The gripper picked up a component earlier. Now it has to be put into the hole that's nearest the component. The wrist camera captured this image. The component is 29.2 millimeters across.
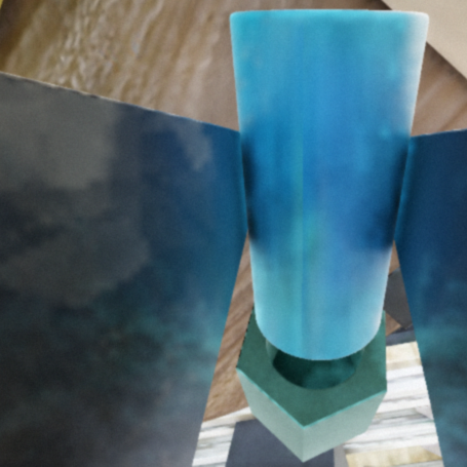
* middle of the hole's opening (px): (315, 337)
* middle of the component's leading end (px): (317, 309)
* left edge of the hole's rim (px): (266, 333)
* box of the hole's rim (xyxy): [265, 294, 364, 389]
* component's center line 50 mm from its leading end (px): (325, 83)
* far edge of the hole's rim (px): (317, 294)
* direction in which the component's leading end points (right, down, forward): [-0.01, 0.87, 0.49]
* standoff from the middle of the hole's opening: 27.9 mm
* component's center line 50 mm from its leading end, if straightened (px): (330, 114)
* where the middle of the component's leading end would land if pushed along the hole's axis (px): (314, 358)
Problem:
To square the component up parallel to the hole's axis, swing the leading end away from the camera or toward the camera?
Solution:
away
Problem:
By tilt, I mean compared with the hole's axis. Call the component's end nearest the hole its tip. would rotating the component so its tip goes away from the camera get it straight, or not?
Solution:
yes
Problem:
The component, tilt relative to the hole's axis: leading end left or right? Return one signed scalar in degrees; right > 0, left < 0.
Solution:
1
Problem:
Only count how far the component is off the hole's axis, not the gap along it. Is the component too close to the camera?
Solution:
Yes.
